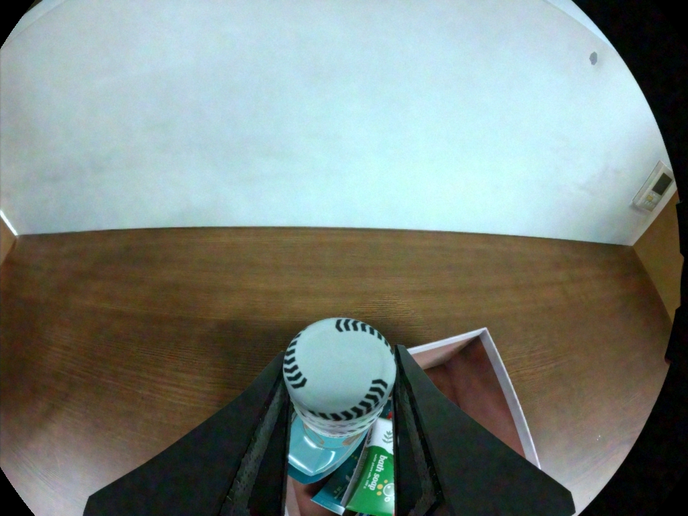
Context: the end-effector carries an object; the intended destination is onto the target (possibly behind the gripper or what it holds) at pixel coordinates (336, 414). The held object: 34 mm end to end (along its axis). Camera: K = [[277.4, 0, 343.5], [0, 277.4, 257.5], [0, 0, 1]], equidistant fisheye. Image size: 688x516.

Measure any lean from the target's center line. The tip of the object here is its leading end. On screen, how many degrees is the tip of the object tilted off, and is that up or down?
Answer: 6°, down
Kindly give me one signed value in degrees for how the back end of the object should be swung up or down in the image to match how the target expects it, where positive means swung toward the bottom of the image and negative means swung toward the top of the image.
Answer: +6°
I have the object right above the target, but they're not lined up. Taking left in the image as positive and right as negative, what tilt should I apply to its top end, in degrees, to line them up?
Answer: -4°
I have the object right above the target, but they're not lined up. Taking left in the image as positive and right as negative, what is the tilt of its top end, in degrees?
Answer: 4°
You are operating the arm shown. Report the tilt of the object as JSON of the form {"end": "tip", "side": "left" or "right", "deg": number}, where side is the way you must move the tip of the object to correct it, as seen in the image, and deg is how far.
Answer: {"end": "tip", "side": "left", "deg": 4}
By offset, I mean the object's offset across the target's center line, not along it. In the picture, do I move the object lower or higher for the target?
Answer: Move it lower in the picture.
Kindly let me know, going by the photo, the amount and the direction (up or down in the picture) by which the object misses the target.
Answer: Up, 6.4 mm
